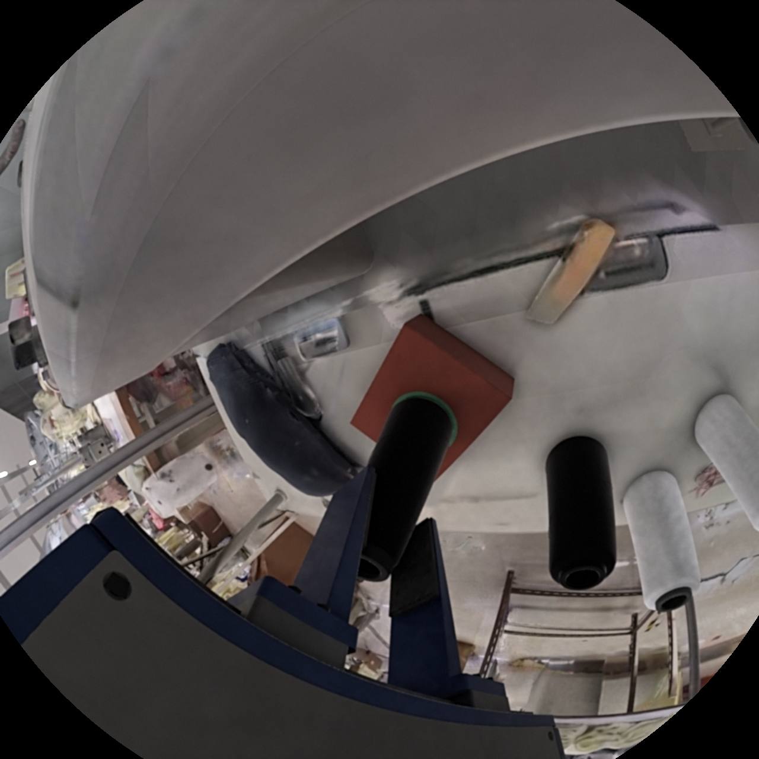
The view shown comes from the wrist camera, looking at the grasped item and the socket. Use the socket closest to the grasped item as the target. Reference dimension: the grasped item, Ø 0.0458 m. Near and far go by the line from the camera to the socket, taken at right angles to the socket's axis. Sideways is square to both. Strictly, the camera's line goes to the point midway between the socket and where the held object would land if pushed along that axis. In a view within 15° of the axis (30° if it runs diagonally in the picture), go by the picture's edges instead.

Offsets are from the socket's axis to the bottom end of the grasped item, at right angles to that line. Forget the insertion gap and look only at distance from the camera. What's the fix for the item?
Move it away from the camera.
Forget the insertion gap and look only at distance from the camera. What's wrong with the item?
Too close to the camera.
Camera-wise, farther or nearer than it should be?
Nearer
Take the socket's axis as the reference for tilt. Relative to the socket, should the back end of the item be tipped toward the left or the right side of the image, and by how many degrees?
Toward the left side, 7 degrees
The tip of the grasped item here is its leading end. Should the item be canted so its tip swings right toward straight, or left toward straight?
Right
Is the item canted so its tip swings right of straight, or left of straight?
Left
